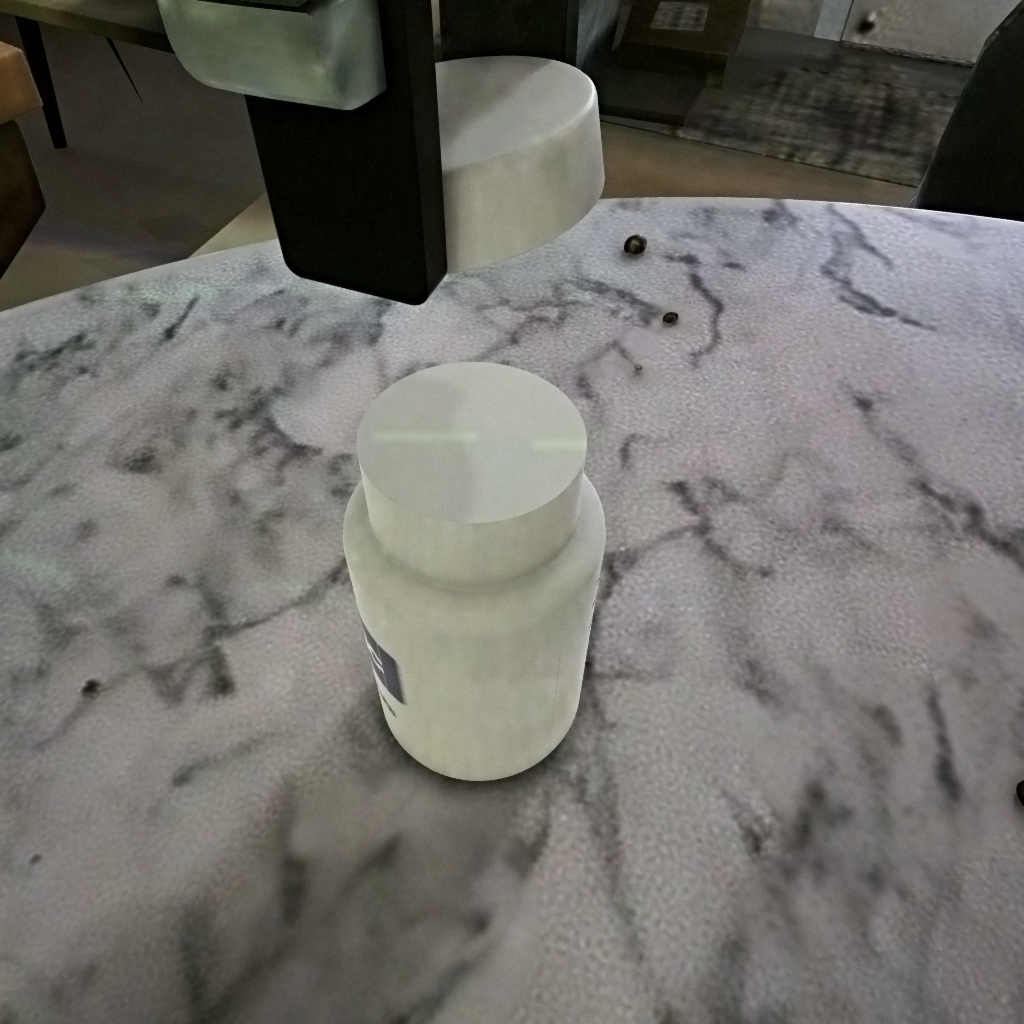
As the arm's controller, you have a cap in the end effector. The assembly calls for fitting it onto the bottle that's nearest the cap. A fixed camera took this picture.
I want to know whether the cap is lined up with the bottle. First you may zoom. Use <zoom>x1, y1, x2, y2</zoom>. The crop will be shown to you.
<zoom>100, 0, 730, 630</zoom>
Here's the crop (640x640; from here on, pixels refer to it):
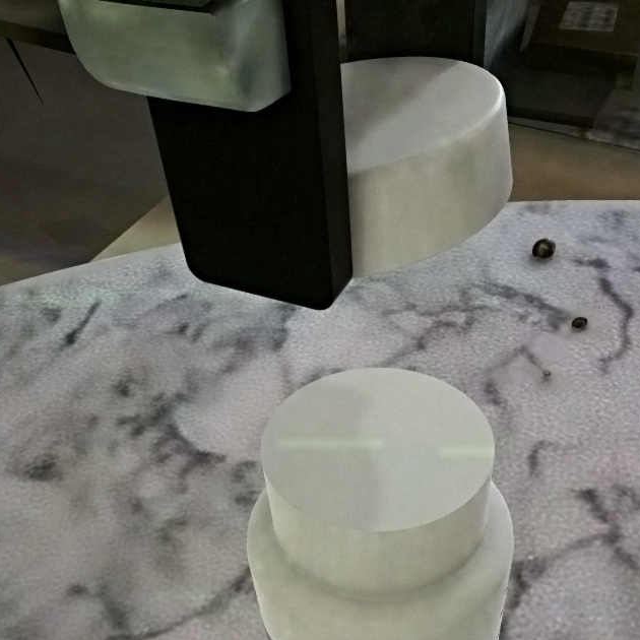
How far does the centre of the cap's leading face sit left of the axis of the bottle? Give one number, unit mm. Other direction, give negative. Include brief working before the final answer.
Bottom at [360, 204], bottle at [378, 441]
Gap along the axis ≈ 34.7 mm
Pushed straight on, it lands at [367, 381]
Its miss has a component of 9.5 px left
Scale that way ≈ 5.56 px/mm
Offset = 9.5 / 5.56 = 1.7 mm
So: 1.7
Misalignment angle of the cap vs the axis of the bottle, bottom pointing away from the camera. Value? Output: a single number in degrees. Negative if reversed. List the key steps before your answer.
If it were straight, the cap would be seen about 62° from end-on
It's seen about 67° from end-on
Its top leans 67 - 62 = 5° farther from the camera, so its bottom points closer to the camera
So: -5
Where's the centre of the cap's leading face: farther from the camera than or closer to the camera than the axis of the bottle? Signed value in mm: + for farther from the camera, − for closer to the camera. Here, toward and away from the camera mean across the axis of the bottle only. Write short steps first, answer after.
Bottom at [360, 204], bottle at [378, 441]
Gap along the axis ≈ 34.7 mm
Pushed straight on, it lands at [367, 381]
Its miss has a component of 60.1 px farther from the camera
Scale that way ≈ 3.71 px/mm
Offset = 60.1 / 3.71 = 16.2 mm
So: 16.2
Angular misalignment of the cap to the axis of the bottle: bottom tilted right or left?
Right
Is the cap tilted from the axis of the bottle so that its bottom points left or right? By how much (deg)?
Right, 9 degrees
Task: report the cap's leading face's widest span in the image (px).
306 px
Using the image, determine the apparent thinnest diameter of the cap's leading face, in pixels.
131 px
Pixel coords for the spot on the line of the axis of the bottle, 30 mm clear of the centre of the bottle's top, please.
[374, 291]
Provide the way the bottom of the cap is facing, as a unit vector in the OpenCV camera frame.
[0.15, 0.69, 0.71]
